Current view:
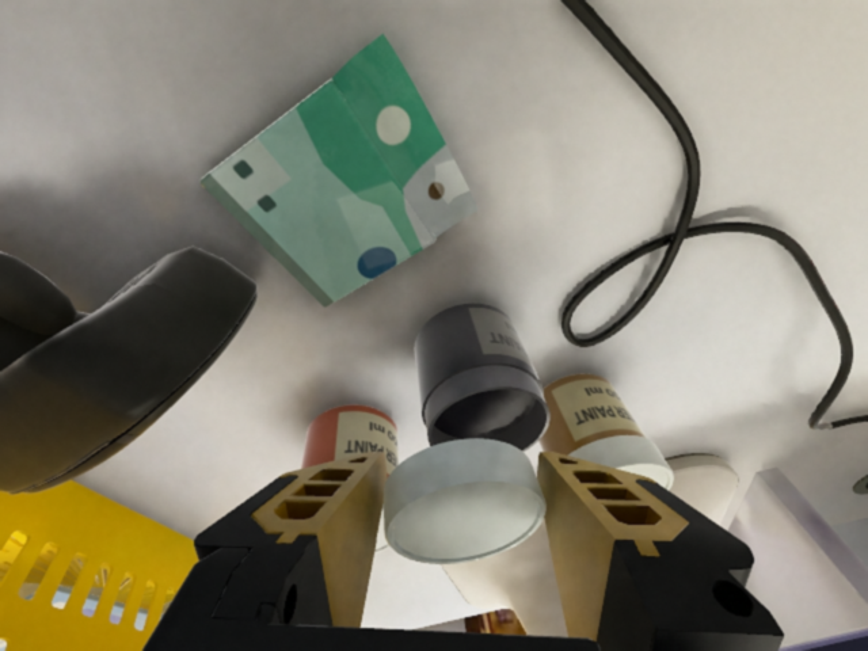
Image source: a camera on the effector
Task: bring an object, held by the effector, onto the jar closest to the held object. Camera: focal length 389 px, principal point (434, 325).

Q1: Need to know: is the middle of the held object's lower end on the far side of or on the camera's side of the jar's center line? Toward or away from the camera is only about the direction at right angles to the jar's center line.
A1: Far side

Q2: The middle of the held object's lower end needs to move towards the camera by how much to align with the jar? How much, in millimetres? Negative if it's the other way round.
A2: 4

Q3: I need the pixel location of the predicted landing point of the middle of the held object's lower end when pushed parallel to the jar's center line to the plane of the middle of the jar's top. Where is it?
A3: (451, 443)

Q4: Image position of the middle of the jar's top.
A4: (489, 429)

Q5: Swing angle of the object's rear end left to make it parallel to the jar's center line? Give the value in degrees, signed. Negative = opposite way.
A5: 0

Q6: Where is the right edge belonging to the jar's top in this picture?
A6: (550, 416)

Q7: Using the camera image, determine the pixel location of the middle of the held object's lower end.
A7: (459, 485)

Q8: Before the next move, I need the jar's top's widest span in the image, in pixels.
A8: 125

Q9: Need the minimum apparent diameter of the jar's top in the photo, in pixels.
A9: 75

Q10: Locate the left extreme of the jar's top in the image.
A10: (428, 443)

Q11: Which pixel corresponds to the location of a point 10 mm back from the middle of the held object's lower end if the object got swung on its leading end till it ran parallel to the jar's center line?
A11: (463, 512)

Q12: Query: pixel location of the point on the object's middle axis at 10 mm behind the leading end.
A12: (464, 512)

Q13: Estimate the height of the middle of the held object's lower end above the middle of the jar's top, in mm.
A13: 18

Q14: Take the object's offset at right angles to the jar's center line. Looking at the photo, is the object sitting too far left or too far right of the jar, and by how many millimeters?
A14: Too far left, 16 mm
